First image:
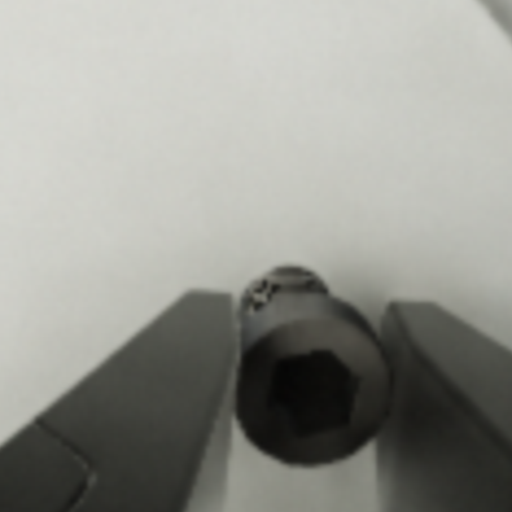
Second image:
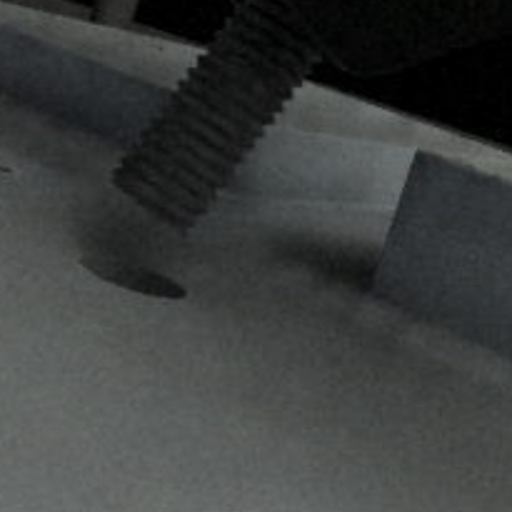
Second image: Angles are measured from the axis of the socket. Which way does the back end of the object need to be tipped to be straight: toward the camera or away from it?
The back end needs to be tipped toward the camera.
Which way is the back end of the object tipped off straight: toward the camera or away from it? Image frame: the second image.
The back end is tipped away from the camera.
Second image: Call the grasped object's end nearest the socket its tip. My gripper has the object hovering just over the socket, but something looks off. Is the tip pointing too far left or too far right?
Too far left.
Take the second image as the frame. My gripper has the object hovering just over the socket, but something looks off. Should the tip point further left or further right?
Further right.
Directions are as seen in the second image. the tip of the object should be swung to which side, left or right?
right
